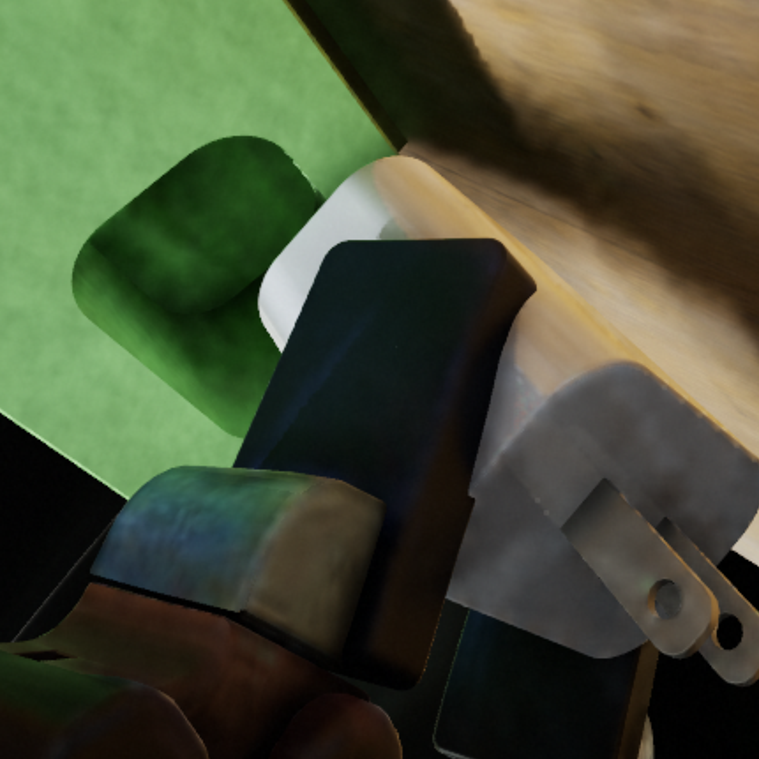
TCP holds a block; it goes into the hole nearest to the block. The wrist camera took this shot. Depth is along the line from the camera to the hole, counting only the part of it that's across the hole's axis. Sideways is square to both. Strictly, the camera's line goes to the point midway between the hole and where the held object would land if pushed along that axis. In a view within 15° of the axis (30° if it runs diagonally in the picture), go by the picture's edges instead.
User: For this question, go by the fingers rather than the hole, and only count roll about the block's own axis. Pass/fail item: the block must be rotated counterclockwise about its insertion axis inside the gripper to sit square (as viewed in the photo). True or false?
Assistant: False

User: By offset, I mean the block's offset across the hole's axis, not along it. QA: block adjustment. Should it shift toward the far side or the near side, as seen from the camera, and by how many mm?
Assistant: Near side, 13.1 mm

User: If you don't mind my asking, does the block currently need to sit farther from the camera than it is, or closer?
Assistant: closer

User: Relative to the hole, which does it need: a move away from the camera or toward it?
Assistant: toward

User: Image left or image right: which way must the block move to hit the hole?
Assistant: Image left

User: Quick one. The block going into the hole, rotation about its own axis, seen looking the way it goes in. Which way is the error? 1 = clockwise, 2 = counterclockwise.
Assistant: 2

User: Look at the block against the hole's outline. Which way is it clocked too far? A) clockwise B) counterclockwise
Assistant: B

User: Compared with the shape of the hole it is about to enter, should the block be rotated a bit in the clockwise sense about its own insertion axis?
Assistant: Yes
